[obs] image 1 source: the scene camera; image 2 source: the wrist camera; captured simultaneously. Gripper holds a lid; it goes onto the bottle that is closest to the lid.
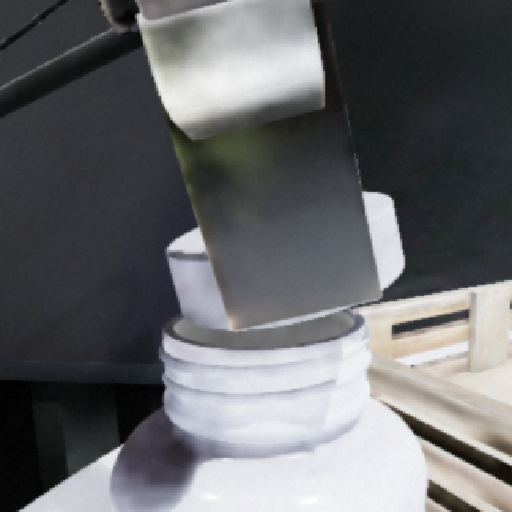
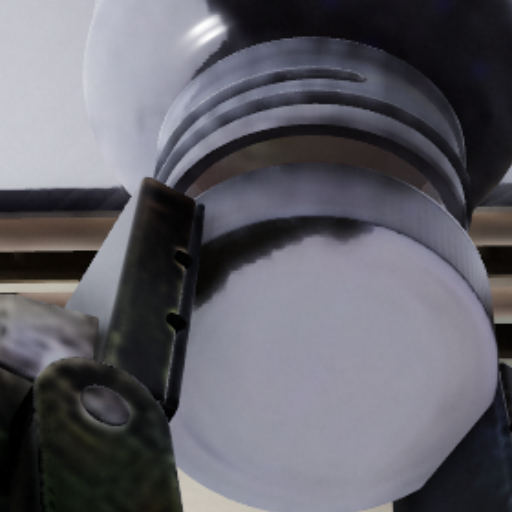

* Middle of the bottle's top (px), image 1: (265,319)
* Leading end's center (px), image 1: (292,281)
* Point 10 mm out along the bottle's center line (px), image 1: (263,263)
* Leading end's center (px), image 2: (313,318)
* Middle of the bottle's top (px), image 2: (311,243)
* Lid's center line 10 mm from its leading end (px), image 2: (313,370)
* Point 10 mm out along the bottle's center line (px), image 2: (312,308)
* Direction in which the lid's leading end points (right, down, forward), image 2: [0.01, -0.54, 0.84]
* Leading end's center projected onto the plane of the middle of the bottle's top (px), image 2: (313,279)
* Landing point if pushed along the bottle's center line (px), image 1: (292,315)

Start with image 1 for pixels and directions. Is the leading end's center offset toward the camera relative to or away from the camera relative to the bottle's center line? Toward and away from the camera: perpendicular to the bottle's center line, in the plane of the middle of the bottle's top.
Away

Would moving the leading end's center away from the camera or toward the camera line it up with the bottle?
Toward

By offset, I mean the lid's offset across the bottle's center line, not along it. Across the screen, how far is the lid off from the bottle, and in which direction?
4.9 mm to the right

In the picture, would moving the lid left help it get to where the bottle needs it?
Yes

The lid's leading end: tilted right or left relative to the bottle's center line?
Right

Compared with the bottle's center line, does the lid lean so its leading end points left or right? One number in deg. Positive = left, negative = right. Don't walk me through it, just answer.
-11

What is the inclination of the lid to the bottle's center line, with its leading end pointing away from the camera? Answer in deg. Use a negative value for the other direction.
7

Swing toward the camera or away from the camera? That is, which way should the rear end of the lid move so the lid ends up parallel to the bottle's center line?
Away

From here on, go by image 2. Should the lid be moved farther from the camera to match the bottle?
No
